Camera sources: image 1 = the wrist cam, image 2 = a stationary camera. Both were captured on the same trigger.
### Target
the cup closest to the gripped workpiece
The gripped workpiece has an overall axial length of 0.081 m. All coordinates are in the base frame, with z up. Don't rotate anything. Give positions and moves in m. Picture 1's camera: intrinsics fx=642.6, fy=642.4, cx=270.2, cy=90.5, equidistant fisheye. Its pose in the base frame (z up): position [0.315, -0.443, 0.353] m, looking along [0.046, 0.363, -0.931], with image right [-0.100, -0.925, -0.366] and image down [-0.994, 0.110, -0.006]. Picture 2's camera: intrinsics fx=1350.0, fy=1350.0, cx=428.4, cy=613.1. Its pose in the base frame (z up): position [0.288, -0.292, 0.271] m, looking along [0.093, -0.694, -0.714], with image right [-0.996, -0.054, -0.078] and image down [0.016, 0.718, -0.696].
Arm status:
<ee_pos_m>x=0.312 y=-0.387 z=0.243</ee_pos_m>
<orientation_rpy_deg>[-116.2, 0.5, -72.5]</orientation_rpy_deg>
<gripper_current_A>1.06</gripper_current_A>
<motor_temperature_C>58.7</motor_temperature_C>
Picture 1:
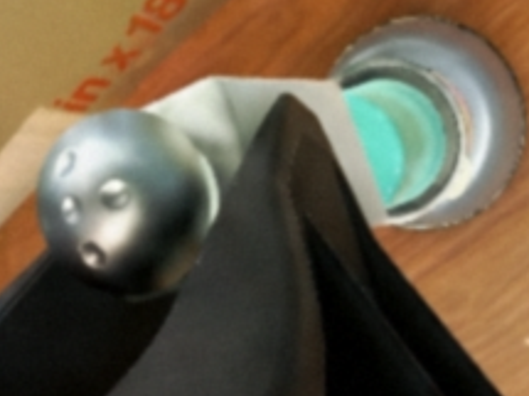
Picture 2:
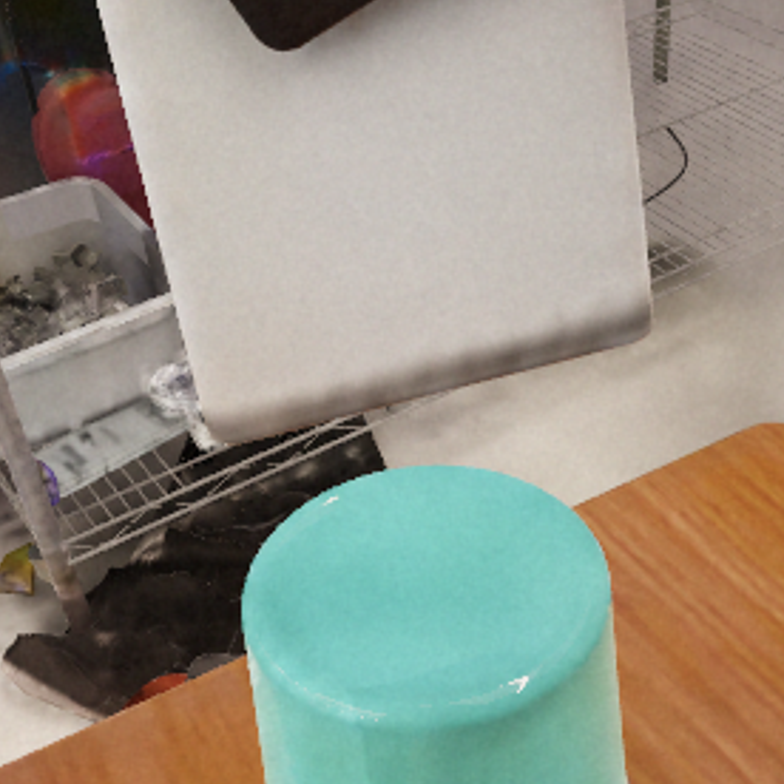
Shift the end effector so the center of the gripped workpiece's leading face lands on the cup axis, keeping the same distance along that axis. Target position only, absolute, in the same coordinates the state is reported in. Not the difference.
x=0.312 y=-0.387 z=0.243
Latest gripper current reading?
1.06 A
